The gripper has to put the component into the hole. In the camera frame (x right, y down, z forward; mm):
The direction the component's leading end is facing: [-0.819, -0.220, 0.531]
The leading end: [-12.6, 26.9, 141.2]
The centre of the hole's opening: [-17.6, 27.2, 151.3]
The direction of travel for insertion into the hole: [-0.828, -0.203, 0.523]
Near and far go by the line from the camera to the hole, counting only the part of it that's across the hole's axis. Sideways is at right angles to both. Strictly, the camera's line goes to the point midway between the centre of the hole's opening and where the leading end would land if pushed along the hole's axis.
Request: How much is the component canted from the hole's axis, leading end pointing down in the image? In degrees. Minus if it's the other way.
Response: -1
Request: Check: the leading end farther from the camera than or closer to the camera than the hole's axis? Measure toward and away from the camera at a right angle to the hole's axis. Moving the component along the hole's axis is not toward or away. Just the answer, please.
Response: closer
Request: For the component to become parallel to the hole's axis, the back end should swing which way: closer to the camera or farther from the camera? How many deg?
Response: 0°
